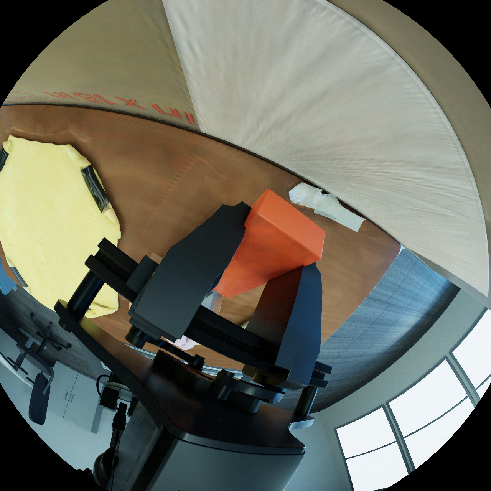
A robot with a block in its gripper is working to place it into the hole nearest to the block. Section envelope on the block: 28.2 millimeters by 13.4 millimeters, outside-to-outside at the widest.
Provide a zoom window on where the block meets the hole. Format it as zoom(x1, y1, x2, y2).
zoom(160, 170, 360, 370)
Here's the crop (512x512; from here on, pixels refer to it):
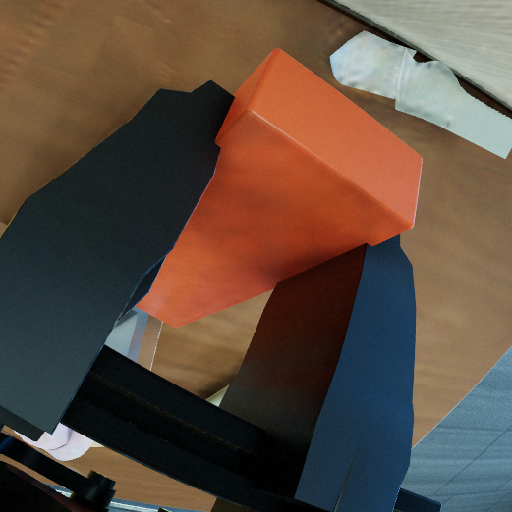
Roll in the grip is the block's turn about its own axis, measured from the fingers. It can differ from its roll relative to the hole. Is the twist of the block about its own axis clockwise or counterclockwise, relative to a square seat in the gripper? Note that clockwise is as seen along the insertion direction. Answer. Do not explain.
Counterclockwise
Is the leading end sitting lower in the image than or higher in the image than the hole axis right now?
Higher
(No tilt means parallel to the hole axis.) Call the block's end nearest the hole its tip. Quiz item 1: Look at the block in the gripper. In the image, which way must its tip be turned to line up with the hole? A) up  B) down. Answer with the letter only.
B
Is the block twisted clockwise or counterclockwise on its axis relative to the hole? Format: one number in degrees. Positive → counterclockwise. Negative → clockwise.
-7
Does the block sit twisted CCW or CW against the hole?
It sits twisted 7° CW.
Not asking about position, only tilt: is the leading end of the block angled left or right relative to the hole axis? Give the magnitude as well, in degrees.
6° right
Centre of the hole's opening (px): x=86, y=315
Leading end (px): x=142, y=284
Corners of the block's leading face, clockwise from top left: x=108, y=239, x=193, y=288, x=175, y=329, x=87, y=279
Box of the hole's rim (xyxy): [29, 270, 138, 358]
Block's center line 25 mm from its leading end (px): x=174, y=261
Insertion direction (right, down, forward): [-0.54, 0.46, 0.70]
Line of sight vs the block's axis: 22°
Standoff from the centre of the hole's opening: 11.8 mm
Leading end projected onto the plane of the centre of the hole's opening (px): x=125, y=297
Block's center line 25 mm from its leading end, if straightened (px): x=185, y=250
